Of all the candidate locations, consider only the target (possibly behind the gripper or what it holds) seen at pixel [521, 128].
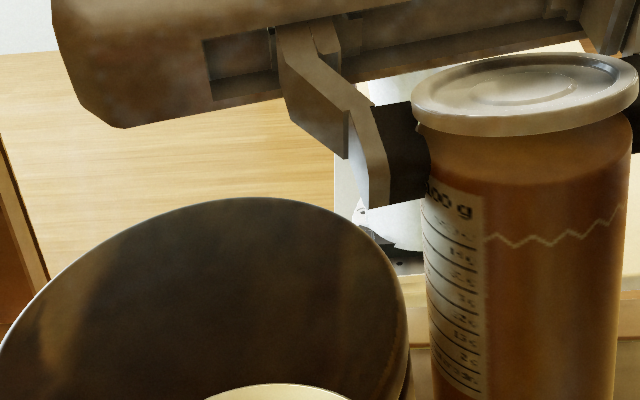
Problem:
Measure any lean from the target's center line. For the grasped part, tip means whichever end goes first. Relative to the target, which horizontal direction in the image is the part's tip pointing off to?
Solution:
Right

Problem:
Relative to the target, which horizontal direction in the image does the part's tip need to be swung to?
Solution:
Left

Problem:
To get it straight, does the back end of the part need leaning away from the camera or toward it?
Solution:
Toward the camera

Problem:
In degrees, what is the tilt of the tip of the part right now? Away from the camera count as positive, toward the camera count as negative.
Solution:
-10°
